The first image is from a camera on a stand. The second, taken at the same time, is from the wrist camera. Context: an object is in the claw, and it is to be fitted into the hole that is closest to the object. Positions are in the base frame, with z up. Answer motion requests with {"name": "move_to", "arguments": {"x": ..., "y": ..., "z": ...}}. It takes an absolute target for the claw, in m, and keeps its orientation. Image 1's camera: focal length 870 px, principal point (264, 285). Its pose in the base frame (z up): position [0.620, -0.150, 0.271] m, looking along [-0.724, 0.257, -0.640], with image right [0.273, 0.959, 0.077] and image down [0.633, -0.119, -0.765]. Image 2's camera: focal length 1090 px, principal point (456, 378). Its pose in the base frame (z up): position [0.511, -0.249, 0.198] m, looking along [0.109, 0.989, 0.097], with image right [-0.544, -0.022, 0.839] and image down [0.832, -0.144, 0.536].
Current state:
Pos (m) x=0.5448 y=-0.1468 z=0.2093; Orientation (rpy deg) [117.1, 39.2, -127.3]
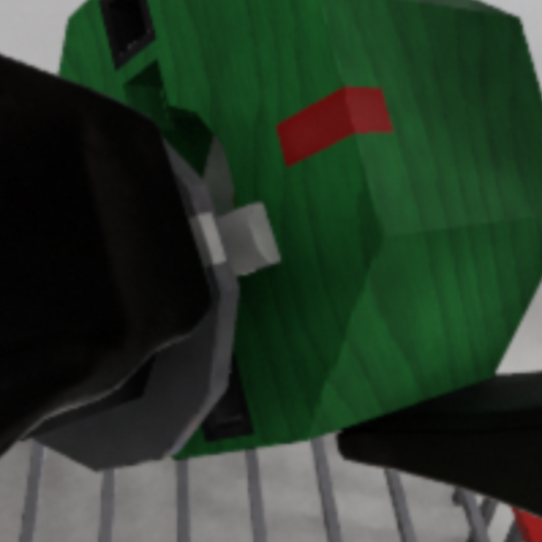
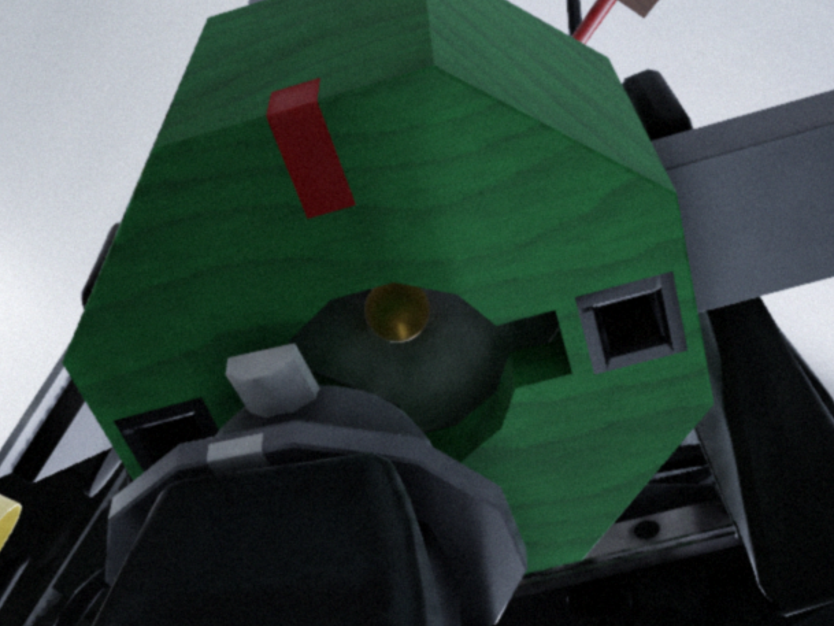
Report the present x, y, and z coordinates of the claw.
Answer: x=0.5448 y=-0.1468 z=0.2093
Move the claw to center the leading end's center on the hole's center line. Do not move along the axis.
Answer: {"name": "move_to", "arguments": {"x": 0.5367, "y": -0.1487, "z": 0.2139}}
